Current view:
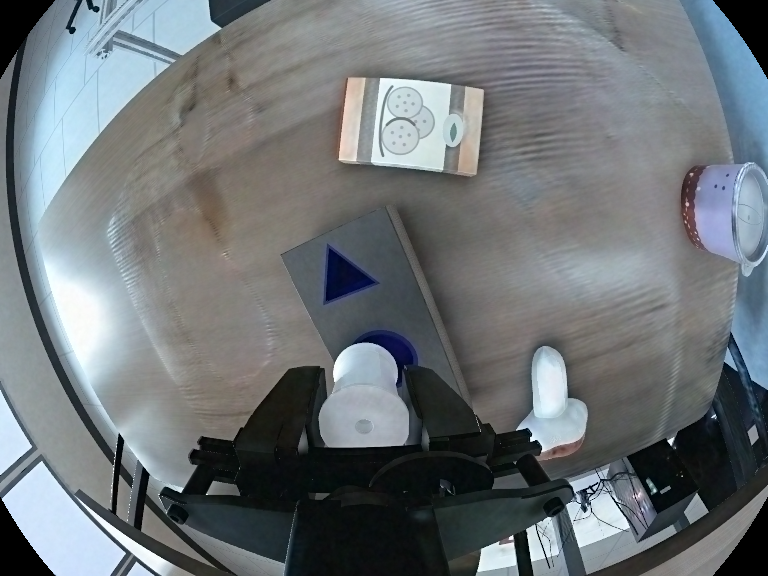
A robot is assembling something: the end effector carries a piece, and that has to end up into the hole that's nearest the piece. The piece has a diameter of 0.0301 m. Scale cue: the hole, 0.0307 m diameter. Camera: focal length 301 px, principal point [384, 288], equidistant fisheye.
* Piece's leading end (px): [365, 372]
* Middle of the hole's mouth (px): [382, 361]
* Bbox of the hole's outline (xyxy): [353, 334, 413, 386]
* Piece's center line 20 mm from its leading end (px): [365, 390]
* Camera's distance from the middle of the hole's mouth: 15.3 cm
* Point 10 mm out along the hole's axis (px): [380, 372]
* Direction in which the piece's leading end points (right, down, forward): [-0.05, -0.09, 0.99]
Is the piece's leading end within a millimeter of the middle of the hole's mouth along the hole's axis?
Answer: No
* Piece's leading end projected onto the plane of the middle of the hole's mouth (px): [369, 360]
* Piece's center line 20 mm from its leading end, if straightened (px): [356, 398]
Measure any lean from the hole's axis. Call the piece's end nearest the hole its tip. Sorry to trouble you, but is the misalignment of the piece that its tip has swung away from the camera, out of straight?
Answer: Yes
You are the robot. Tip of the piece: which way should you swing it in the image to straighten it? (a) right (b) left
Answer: a
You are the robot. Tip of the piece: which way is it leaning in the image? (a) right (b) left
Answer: b
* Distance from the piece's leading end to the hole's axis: 6.6 mm
